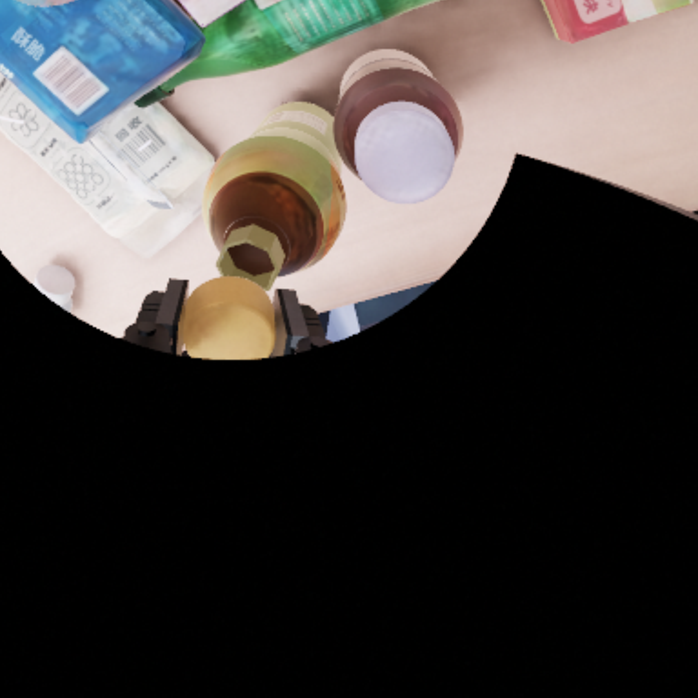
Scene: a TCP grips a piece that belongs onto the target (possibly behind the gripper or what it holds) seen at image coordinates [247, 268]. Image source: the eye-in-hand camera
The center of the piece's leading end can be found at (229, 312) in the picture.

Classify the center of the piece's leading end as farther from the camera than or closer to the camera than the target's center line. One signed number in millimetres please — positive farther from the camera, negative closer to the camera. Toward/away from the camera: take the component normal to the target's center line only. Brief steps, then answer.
Leading end at (229, 312), target at (247, 268)
Gap along the axis ≈ 27.8 mm
Pushed straight on, it lands at (246, 271)
Its miss has a component of 3.4 px farther from the camera
Scale that way ≈ 2.14 px/mm
Offset = 3.4 / 2.14 = 1.6 mm
Answer: 1.6

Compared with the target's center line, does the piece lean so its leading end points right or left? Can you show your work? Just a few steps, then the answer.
Leading end at (229, 312)
10 mm back along its center line: (228, 329)
If it were straight, that would be at (222, 329)
The difference has a component of 6.6 px right
At about 3.0 px/mm, that's 6.6 / 3.0 = 2.2 mm
Its back end leans asin(2.2 / 10) = 13° that way, so its leading end points left
Answer: left
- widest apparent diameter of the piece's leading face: 89 px
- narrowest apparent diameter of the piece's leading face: 71 px
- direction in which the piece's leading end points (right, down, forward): [-0.01, -0.63, 0.78]
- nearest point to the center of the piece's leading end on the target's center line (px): (229, 308)
